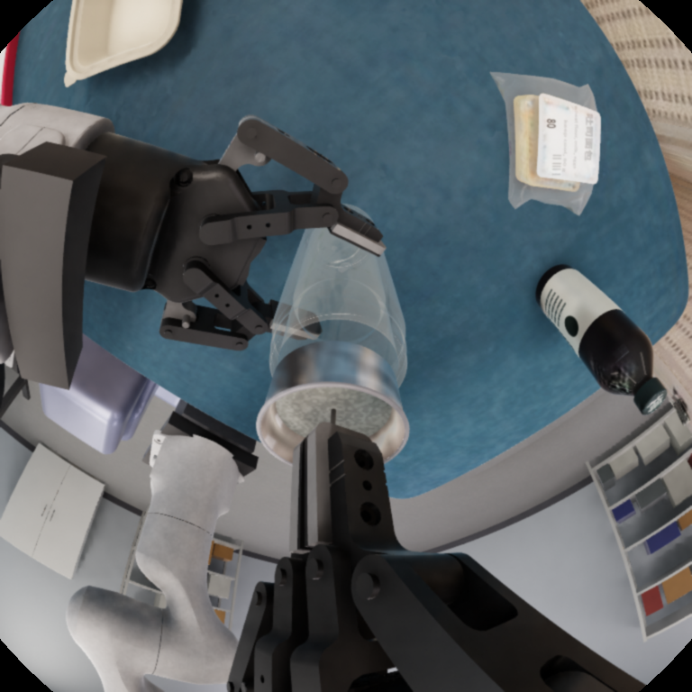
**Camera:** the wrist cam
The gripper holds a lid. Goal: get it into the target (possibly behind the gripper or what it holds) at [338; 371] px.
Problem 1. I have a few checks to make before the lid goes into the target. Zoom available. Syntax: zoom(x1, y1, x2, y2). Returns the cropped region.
zoom(200, 200, 480, 480)
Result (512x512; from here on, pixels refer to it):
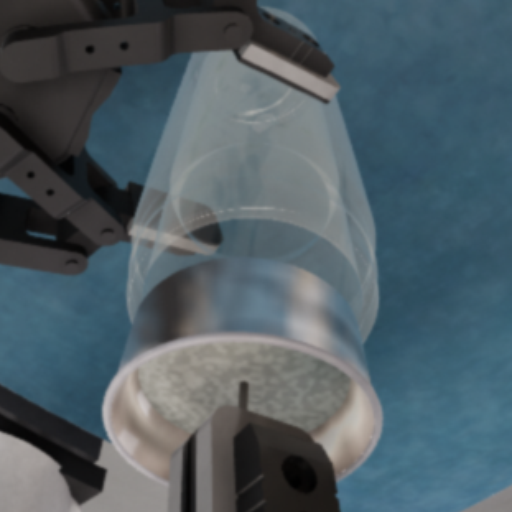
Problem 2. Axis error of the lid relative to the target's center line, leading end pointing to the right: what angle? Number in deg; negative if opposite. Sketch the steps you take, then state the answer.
Leading end at (245, 349)
10 mm back along its center line: (243, 385)
If it were straight, that would be at (244, 386)
The difference has a component of 0.3 px to the left
At about 5.16 px/mm, that's 0.3 / 5.16 = 0.1 mm
Its tail end leans asin(0.1 / 10) = 1° that way, so its leading end points to the right
Answer: +1
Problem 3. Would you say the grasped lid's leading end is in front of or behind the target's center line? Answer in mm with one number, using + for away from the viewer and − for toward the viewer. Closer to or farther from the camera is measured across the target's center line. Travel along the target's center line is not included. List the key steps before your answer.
Leading end at (245, 349), target at (252, 313)
Gap along the axis ≈ 19.7 mm
Pushed straight in, it lands at (248, 287)
Its miss has a component of 25.1 px toward the viewer
Scale that way ≈ 3.17 px/mm
Offset = 25.1 / 3.17 = 7.9 mm
Answer: -7.9
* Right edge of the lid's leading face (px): (359, 352)
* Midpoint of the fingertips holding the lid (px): (245, 473)
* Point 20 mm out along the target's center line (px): (250, 375)
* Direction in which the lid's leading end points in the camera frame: [0.01, -0.61, 0.79]
